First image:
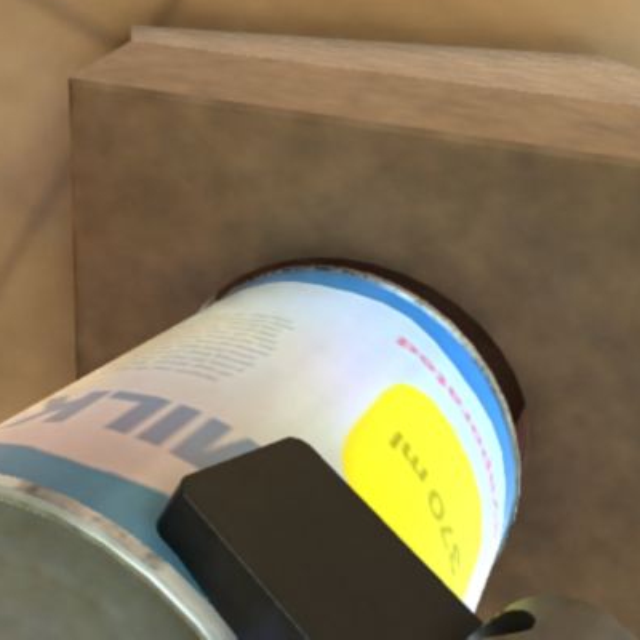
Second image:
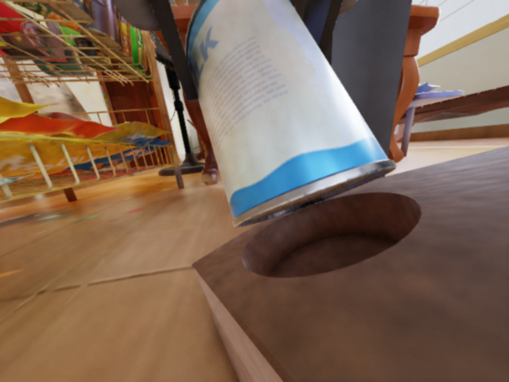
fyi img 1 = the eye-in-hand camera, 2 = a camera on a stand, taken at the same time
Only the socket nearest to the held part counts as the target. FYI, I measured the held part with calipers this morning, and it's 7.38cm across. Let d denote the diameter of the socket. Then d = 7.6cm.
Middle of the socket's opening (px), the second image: [311, 223]
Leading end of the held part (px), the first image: [331, 444]
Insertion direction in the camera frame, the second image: [0.41, 0.91, 0.00]
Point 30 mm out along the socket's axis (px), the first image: [308, 516]
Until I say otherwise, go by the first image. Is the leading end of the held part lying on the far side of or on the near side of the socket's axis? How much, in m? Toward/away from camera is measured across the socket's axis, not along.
Near side, 0.0013 m
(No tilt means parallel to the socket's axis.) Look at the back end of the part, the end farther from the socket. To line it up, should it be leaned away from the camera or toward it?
Away
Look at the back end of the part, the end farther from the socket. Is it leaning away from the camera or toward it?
Toward it
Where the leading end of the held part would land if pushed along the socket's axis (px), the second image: [312, 222]
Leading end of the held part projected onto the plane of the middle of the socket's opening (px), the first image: [342, 415]
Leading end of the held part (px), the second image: [304, 204]
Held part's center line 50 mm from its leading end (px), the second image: [270, 124]
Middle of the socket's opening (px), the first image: [341, 420]
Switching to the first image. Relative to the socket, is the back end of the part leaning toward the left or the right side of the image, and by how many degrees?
Toward the left side, 11 degrees
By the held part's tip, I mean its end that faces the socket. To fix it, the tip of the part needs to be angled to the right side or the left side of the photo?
It needs to be angled to the left side.
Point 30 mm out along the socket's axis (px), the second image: [286, 168]
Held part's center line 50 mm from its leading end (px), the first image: [221, 570]
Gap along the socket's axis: 0.0101 m
